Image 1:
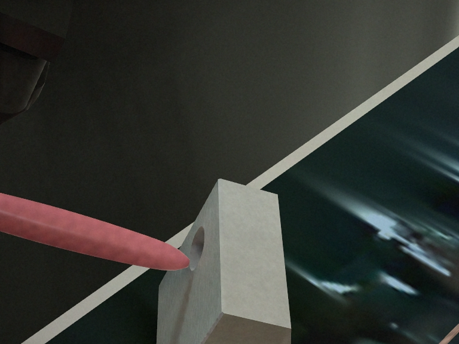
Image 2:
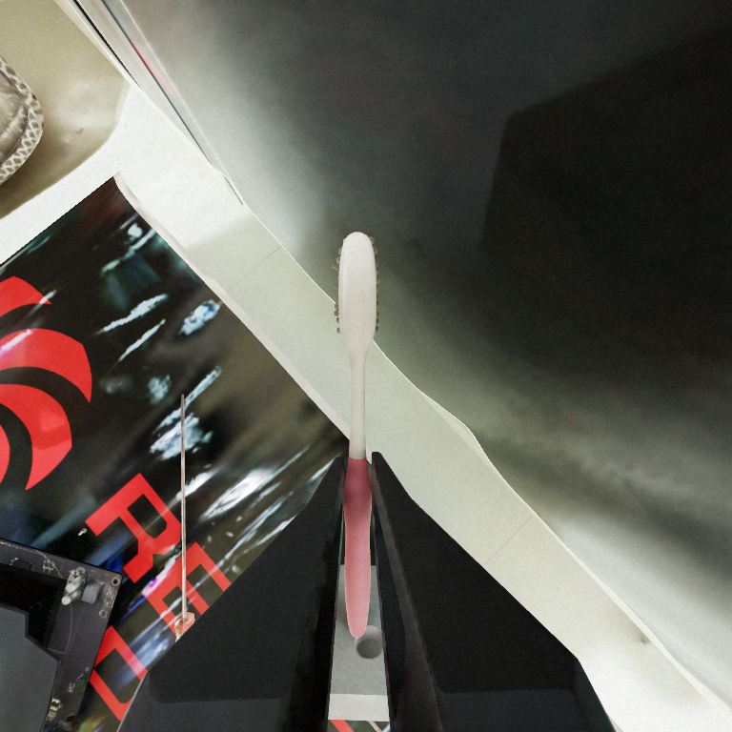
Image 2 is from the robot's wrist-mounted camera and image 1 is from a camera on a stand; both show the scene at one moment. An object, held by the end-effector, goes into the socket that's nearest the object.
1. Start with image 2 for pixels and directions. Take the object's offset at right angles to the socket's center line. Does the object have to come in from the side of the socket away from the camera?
Yes
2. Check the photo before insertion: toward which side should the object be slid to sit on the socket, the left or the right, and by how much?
The right, 5.9 mm
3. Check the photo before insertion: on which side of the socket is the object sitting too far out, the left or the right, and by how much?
The left, 5.9 mm
